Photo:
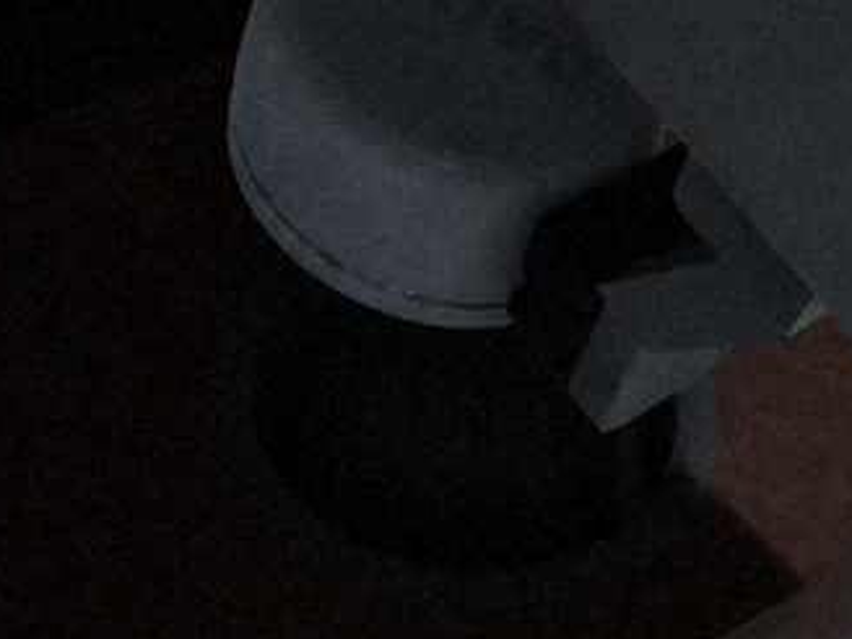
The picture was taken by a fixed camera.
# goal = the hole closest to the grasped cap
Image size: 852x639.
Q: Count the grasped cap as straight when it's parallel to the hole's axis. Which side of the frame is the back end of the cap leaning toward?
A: Right

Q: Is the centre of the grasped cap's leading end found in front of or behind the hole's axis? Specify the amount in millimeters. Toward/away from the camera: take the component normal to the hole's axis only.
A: Behind, 11 mm

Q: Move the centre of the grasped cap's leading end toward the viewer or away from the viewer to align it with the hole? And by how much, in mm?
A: Toward, 11 mm

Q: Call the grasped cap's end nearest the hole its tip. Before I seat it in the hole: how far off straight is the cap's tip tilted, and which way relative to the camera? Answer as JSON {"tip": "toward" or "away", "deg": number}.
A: {"tip": "away", "deg": 4.9}
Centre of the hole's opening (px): (468, 393)
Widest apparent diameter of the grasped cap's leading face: 412 px
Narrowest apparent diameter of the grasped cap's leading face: 300 px
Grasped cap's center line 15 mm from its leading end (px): (469, 53)
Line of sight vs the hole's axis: 40.1°
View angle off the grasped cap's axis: 43.7°
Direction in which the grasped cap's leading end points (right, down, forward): [-0.31, 0.43, 0.85]
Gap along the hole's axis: 22 mm
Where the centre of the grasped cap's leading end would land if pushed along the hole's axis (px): (423, 313)
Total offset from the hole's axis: 12 mm
